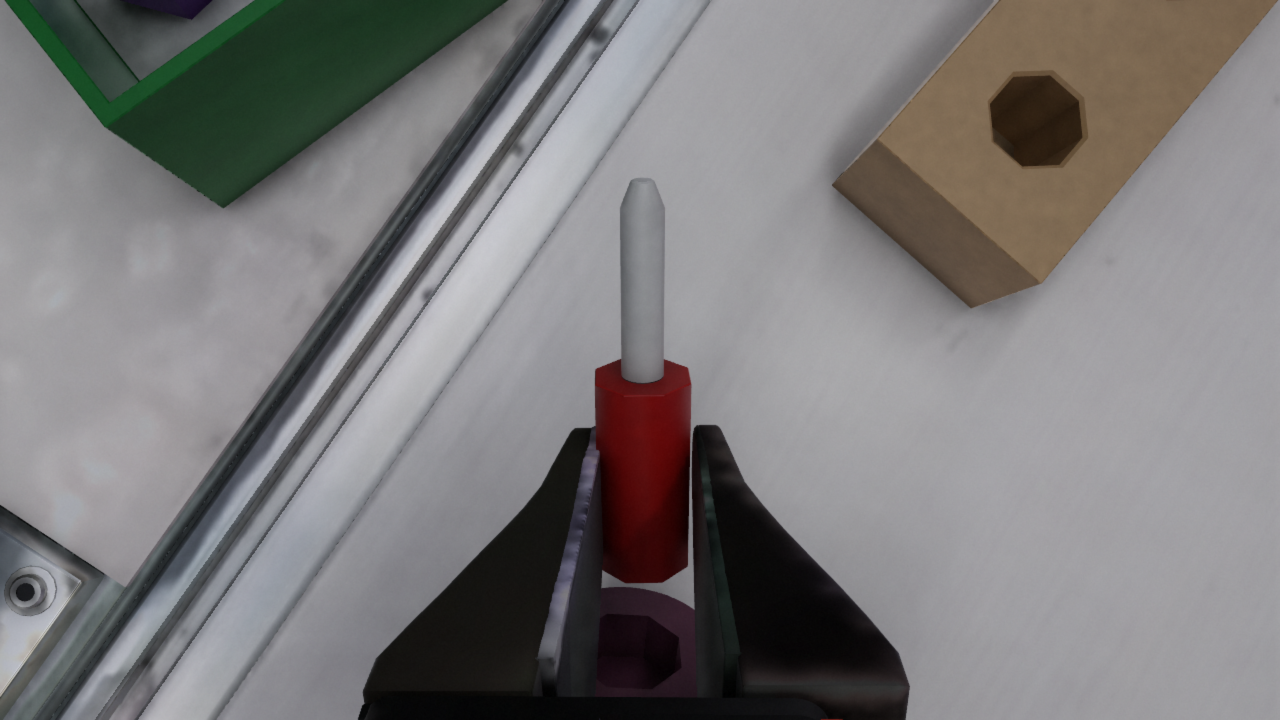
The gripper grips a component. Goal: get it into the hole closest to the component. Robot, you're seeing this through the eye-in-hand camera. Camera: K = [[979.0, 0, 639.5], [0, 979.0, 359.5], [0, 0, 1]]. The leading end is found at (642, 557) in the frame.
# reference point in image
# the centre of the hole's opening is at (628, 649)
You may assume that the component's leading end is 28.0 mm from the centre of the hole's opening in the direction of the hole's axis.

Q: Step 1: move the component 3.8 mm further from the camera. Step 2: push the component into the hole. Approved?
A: Not yet. Tilt the component's tail end 5 degrees to the right and 3 degrees nearer to the camera, pivoting on its leading end. Then make that move, and push it straight in.
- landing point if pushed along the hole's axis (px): (631, 662)
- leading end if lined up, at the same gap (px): (639, 546)
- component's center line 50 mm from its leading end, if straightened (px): (666, 336)
